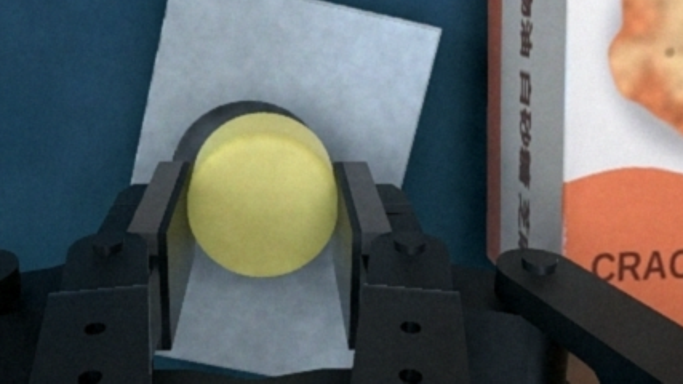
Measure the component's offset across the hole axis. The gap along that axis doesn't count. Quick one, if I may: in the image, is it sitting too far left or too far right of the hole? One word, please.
right

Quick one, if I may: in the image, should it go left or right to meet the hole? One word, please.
left

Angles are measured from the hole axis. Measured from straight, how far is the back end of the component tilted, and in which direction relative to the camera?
3°, away from the camera

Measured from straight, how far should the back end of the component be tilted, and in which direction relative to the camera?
3°, toward the camera

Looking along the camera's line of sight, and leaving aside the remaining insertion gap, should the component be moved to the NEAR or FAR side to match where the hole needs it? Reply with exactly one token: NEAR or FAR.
FAR
